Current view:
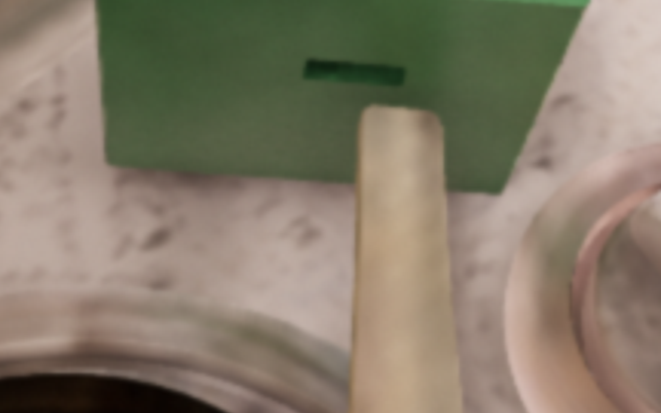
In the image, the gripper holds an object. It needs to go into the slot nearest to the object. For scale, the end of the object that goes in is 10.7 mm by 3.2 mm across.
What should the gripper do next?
Tilt the object's tail end 8 degrees away from the camera, pivoting on its leading end. Move the object 5.9 mm left and 6.7 mm toward the camera. Then guide it straight in.
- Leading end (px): (399, 115)
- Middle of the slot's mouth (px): (354, 73)
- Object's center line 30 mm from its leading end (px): (396, 332)
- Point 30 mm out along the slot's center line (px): (344, 306)
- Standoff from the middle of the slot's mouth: 2.2 mm
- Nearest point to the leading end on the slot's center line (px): (354, 88)
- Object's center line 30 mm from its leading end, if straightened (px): (394, 346)
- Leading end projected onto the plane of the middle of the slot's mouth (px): (400, 99)
